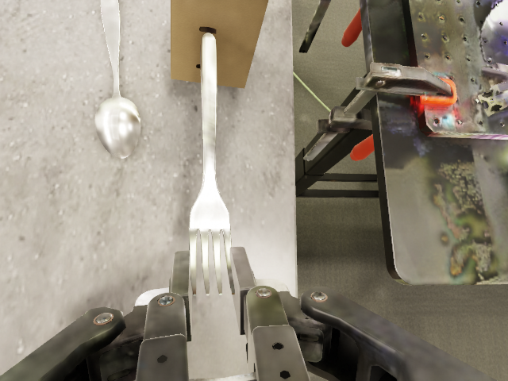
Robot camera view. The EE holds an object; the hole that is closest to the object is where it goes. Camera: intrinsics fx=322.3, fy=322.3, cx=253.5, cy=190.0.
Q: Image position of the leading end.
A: (208, 34)
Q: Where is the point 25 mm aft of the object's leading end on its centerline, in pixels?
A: (208, 58)
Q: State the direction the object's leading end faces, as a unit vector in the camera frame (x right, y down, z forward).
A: [-0.07, -0.89, 0.46]
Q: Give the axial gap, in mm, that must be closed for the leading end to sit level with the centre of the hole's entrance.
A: 6.5 mm
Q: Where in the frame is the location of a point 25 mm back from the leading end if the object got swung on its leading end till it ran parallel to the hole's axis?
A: (208, 58)
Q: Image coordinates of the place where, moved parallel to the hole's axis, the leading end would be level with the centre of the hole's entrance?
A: (208, 28)
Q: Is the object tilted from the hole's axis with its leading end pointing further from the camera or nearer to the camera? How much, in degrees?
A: further, 0.5°
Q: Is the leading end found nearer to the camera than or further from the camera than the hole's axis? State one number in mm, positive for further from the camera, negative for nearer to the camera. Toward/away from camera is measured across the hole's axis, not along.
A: -1.5
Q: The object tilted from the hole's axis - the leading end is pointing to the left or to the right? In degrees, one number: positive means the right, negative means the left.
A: -1.2
